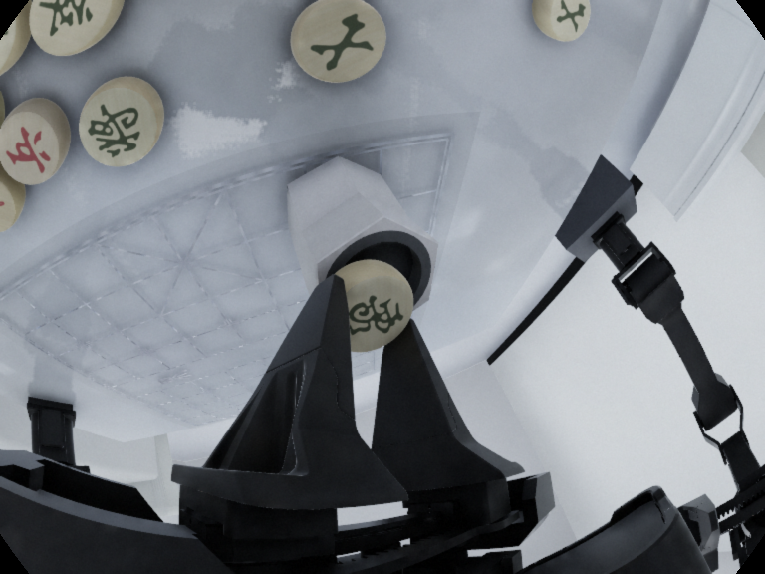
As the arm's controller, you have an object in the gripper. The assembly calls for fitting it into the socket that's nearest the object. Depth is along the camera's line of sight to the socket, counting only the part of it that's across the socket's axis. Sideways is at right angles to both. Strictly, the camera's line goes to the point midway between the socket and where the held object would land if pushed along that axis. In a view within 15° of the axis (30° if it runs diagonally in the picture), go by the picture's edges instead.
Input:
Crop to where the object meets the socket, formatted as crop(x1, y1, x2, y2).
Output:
crop(230, 170, 490, 430)
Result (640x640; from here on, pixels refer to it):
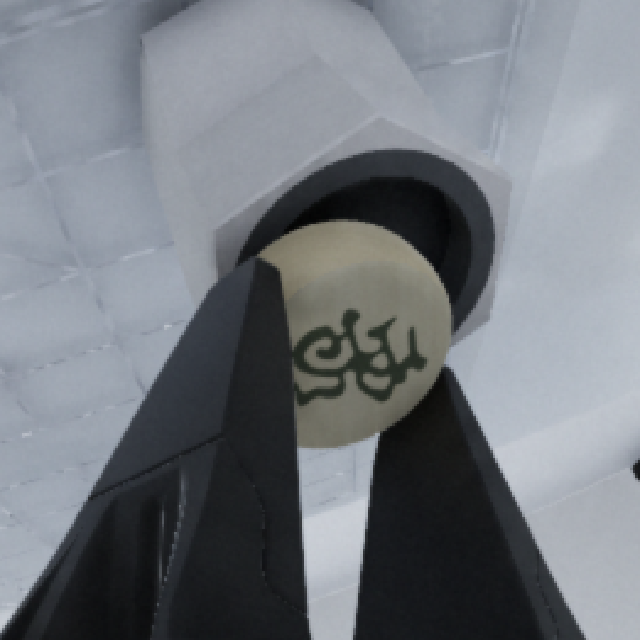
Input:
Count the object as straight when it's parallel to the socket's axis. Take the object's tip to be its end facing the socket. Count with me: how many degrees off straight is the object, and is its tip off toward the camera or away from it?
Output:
2 degrees, away from the camera.
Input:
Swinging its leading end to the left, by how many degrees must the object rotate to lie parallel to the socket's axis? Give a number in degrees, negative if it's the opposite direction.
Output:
-4
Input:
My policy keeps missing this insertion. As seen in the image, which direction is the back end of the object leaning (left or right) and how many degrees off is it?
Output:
Right, 4 degrees
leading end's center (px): x=320, y=316
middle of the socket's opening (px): x=369, y=281
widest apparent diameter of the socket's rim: 232 px
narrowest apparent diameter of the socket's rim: 174 px
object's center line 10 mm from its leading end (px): x=345, y=350
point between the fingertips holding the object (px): x=330, y=326
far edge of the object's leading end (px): x=364, y=378
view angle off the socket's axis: 42°
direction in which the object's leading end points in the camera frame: [-0.43, -0.49, 0.76]
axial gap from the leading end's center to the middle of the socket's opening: 1.6 mm
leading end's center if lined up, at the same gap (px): x=373, y=286
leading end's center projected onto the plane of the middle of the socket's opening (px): x=317, y=310
